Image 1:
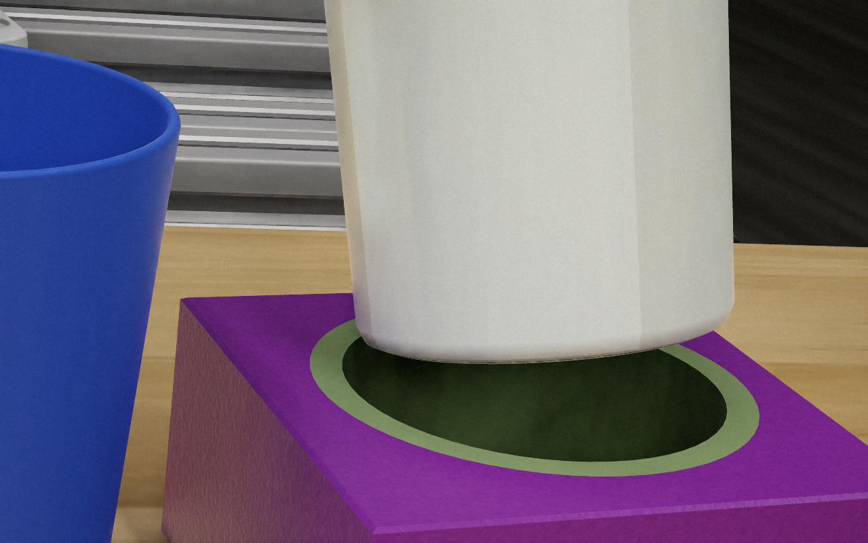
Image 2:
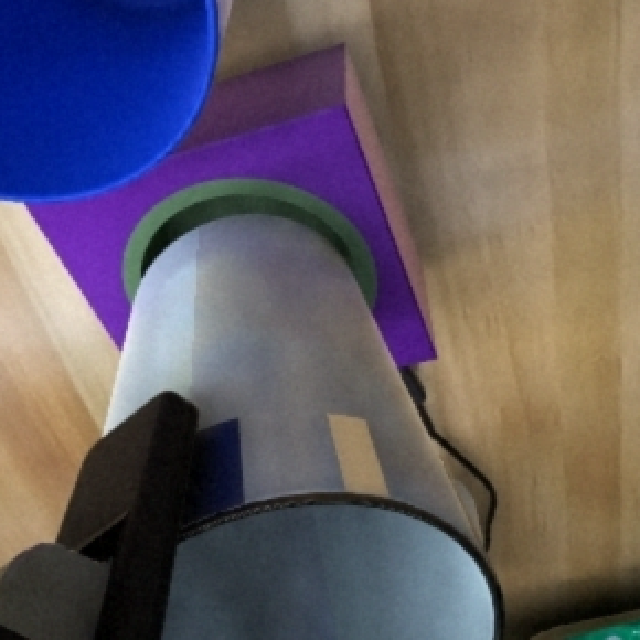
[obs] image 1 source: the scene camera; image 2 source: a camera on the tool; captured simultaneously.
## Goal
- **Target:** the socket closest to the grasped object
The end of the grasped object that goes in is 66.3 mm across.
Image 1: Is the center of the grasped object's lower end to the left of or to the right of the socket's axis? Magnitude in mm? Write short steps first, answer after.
Leading end at [545, 333], socket at [534, 382]
Gap along the axis ≈ 9.0 mm
Pushed straight in, it lands at [539, 381]
Its miss has a component of 4.4 px right
Scale that way ≈ 5.78 px/mm
Offset = 4.4 / 5.78 = 0.8 mm
=> Right, 0.8 mm
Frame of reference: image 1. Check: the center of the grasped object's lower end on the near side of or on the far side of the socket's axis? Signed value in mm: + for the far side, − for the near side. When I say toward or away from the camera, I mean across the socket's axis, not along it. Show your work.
Image 1: leading end at [545, 333], socket at [534, 382]
Image 2: leading end at [247, 309], socket at [250, 285]
Let g be the gap along the axis, d the offset away from image 1's camera, and s the offset to the right in image 1
s ≈ 0.8 mm
In image 1 it looks 8.6 mm out along the axis: 0.93 g + 0.36 d = 8.6
In image 2 it looks 0.6 mm across the axis (right is positive): 1.0 d + 0.04 s = 0.6
Solving: g = 9.0 mm, d = 0.6 mm
=> +0.6
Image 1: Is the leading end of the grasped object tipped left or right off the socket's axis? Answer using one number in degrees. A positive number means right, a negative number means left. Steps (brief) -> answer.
Leading end at [545, 333]
50 mm back along its center line: [528, 41]
If it were straight, that would be at [584, 50]
The difference has a component of 57.8 px left
At about 5.98 px/mm, that's 57.8 / 5.98 = 9.7 mm
Its tail end leans asin(9.7 / 50) = 11° that way, so its leading end points right
=> +11
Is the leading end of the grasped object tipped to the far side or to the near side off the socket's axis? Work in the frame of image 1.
Near side
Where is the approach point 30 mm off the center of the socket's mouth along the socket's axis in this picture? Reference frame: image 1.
[556, 217]
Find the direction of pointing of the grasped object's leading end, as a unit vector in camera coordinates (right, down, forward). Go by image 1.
[0.07, 0.99, 0.13]
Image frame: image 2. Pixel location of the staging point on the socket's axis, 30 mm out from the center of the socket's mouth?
[235, 363]
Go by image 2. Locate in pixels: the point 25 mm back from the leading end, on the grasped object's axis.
[253, 364]
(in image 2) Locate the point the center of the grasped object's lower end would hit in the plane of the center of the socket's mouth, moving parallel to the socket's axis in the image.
[251, 288]
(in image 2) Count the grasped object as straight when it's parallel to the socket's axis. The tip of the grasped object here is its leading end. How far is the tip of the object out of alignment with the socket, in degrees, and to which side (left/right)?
10 degrees, left
